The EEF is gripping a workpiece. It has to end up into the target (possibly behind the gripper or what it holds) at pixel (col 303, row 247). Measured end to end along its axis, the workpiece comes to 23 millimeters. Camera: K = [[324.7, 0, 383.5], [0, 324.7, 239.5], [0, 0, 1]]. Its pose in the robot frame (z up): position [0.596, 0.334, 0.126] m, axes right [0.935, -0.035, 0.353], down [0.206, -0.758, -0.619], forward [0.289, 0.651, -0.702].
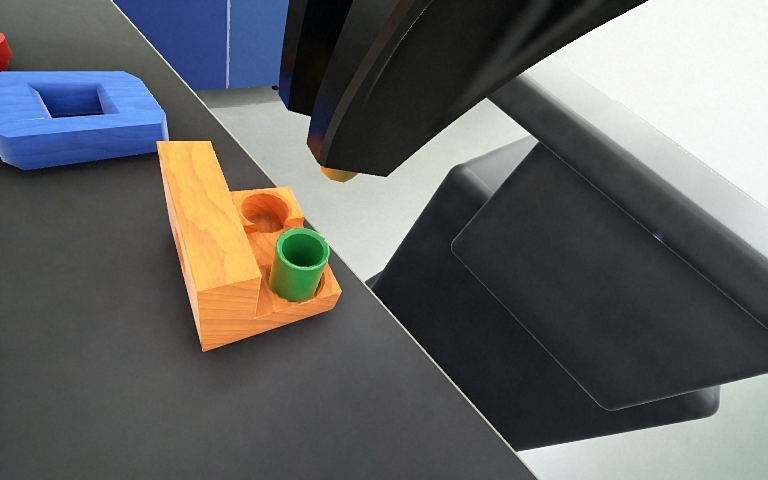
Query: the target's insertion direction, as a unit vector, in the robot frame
[0.00, 0.00, -1.00]

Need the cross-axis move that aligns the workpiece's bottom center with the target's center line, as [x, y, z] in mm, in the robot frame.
[-2.6, 0.6, 0.0]

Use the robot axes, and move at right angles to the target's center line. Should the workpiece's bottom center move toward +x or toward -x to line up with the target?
-x

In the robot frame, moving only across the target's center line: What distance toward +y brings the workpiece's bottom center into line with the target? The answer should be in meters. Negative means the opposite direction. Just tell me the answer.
0.0006

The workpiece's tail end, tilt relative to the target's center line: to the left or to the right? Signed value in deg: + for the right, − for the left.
0
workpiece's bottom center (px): [337, 171]
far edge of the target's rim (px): [309, 231]
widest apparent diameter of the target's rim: 46 px
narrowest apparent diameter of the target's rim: 35 px
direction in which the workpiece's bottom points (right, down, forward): [-0.35, 0.60, 0.72]
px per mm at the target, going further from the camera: 2.3
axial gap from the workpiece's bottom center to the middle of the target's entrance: 0.0348 m
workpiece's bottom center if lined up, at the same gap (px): [327, 167]
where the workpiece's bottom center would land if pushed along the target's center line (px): [311, 250]
